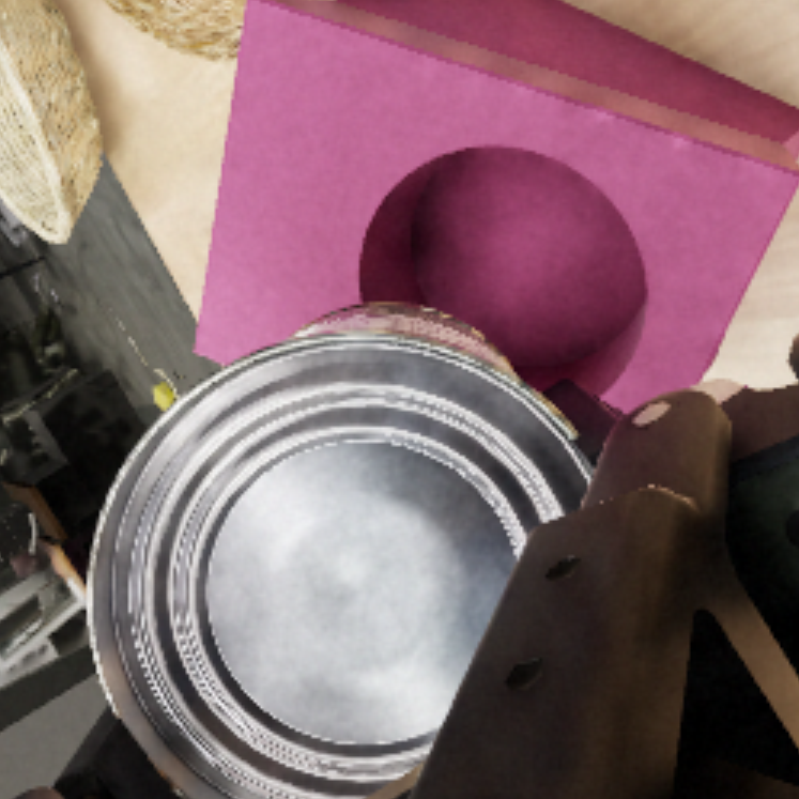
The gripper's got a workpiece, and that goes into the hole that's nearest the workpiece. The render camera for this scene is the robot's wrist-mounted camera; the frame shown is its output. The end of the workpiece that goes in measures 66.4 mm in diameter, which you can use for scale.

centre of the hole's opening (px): (494, 295)
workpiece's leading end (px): (387, 450)
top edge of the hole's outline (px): (499, 145)
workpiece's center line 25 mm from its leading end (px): (382, 483)
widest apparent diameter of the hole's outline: 295 px
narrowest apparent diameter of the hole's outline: 272 px
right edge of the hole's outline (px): (646, 312)
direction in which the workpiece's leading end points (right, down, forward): [-0.01, -0.07, 1.00]
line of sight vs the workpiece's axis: 15°
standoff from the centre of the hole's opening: 29.2 mm
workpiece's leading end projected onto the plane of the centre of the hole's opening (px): (429, 394)
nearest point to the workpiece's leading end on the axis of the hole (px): (459, 340)
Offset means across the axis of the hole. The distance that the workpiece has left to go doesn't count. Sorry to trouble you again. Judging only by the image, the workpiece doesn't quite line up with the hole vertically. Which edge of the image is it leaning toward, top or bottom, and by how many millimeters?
Bottom, 28.7 mm
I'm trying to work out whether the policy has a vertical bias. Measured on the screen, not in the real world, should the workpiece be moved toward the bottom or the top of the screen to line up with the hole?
Top
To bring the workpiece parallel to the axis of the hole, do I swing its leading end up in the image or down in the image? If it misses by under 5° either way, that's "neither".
up
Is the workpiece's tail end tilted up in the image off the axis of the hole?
yes
